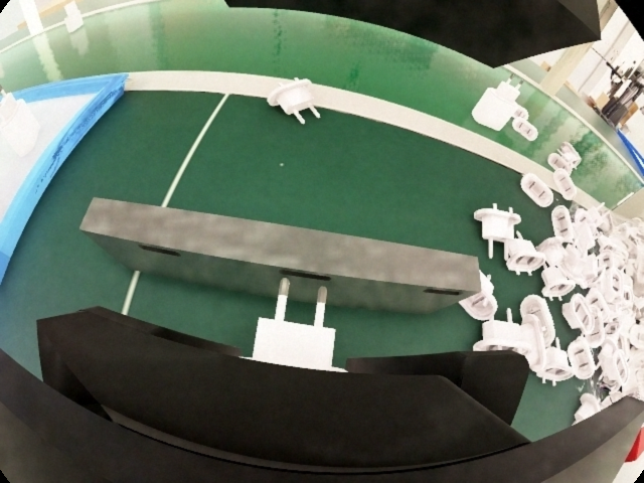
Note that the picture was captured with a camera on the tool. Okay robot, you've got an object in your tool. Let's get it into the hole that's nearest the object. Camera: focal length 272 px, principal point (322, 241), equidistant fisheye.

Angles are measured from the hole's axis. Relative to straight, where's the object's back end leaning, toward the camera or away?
It's leaning away from the camera.

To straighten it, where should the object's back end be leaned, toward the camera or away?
It should be leaned toward the camera.
